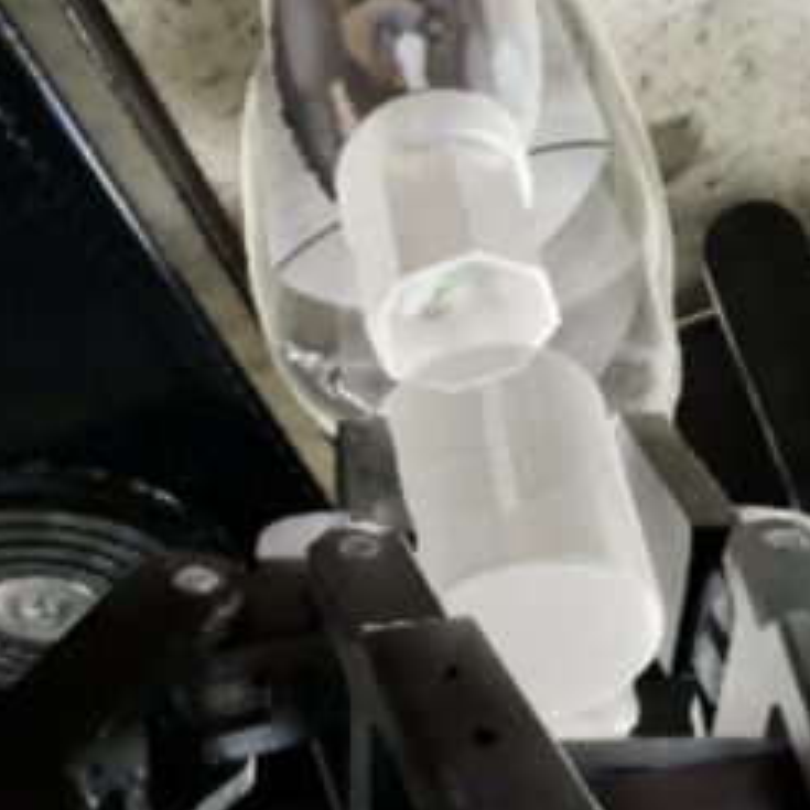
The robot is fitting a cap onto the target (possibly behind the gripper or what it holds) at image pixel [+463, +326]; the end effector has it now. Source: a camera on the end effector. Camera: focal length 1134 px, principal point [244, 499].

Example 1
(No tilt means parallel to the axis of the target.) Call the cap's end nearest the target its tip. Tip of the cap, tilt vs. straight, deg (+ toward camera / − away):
-9°

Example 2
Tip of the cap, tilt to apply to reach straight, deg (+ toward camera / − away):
9°

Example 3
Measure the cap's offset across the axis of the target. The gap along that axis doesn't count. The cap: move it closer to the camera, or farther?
Closer
